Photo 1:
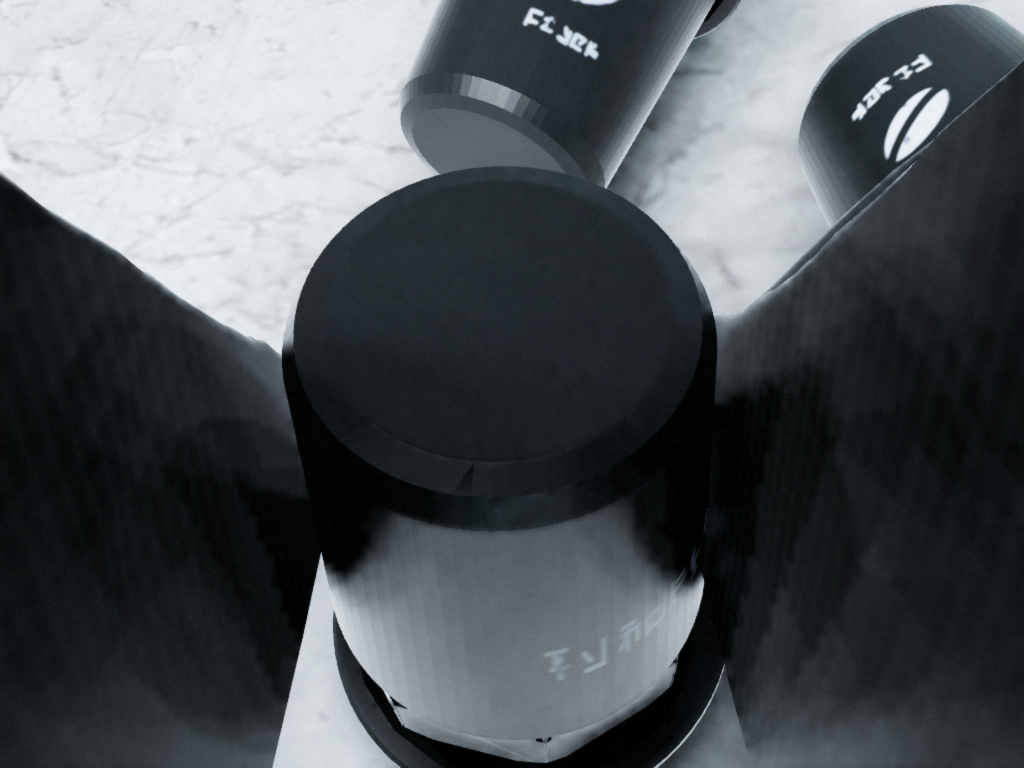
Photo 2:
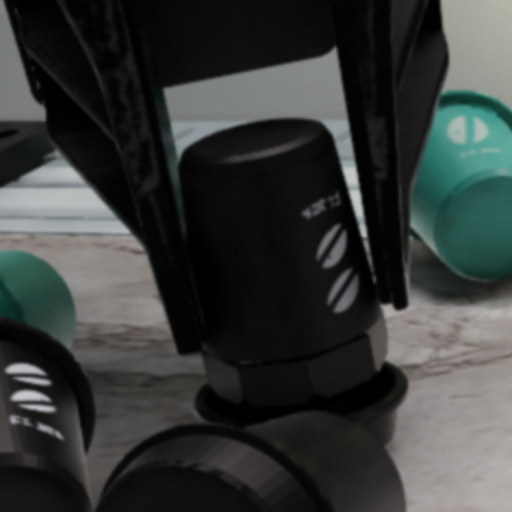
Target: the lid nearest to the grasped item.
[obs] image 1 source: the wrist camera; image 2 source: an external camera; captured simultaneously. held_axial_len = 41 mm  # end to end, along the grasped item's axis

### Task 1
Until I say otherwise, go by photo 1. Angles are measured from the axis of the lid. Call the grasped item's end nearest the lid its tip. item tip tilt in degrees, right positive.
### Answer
-6

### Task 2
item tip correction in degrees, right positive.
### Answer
6

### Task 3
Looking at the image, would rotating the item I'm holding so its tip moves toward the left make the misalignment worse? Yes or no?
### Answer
Yes
